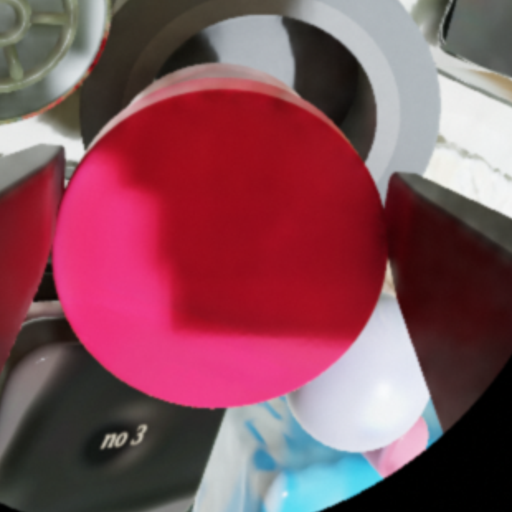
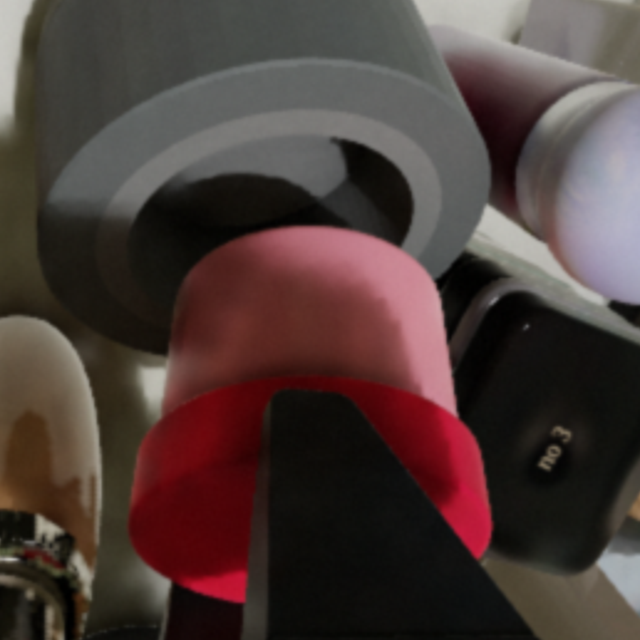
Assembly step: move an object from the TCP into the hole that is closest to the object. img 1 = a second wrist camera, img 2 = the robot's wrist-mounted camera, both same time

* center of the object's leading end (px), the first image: (218, 171)
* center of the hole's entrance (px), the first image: (261, 124)
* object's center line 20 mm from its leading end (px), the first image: (219, 204)
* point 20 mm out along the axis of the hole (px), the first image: (265, 169)
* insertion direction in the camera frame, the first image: [-0.03, -0.38, 0.92]
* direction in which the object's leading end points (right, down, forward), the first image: [-0.06, -0.16, 0.98]
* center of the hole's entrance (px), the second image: (273, 240)
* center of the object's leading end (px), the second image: (307, 312)
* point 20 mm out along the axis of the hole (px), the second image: (296, 331)
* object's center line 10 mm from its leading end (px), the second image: (307, 357)
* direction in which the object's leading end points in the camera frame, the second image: [0.01, -0.72, 0.70]
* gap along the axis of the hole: 10 mm
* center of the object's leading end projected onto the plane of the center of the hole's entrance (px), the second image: (296, 271)
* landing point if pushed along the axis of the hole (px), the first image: (219, 150)

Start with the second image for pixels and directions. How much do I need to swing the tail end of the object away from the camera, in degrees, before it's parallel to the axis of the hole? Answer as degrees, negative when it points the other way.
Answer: 6.3

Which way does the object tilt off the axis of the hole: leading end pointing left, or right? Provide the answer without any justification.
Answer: right

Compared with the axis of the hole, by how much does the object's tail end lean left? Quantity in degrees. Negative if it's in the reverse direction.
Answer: 11.5

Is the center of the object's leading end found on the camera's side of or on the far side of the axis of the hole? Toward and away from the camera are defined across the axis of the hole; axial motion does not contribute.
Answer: far side

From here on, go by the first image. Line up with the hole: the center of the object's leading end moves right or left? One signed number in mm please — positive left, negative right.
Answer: -10

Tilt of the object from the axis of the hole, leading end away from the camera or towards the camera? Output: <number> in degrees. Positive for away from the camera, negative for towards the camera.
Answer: 12.9

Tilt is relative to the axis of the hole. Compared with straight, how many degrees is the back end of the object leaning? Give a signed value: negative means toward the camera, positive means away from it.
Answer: -12.9°
